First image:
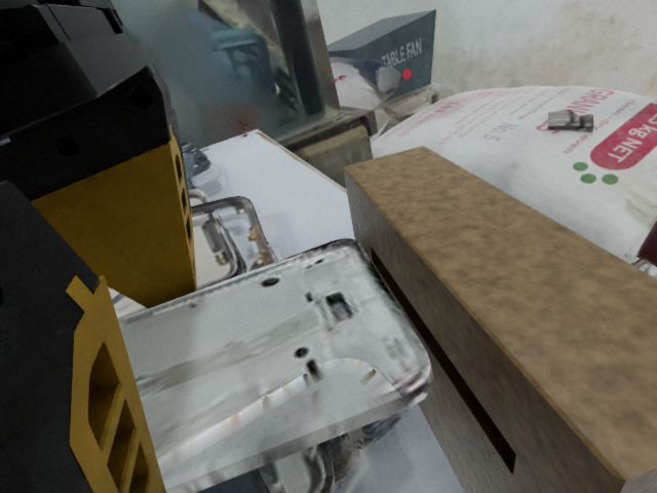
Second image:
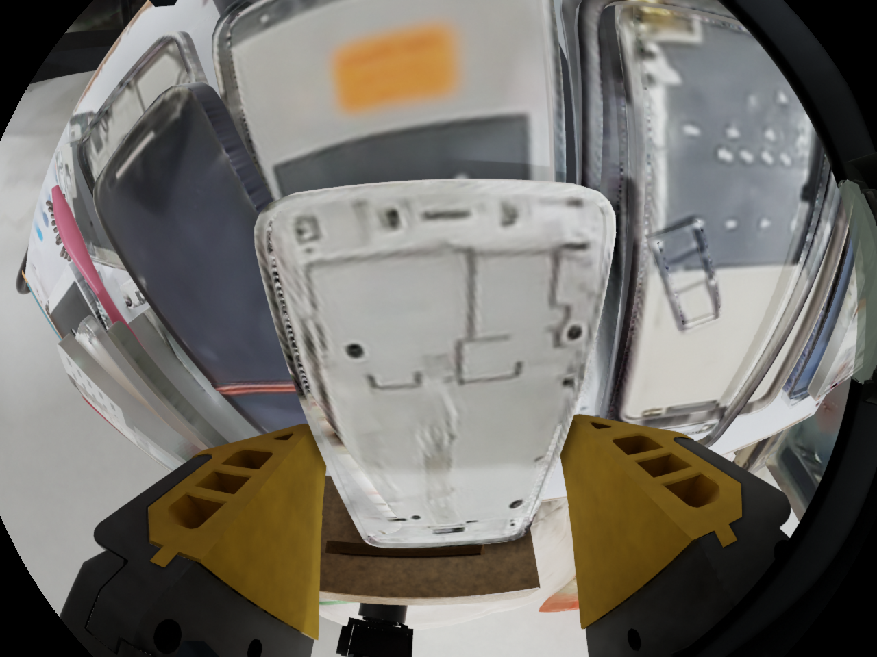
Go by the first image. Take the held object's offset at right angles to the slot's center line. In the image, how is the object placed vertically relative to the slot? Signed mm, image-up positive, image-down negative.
+10.8 mm
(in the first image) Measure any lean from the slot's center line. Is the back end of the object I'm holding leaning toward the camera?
No.
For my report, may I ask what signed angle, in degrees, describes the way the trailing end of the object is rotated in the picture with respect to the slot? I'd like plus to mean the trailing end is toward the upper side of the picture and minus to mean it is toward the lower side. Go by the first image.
-3°
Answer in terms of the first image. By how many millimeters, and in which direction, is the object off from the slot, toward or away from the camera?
16.9 mm away from the camera
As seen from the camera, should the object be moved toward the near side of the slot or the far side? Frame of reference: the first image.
near
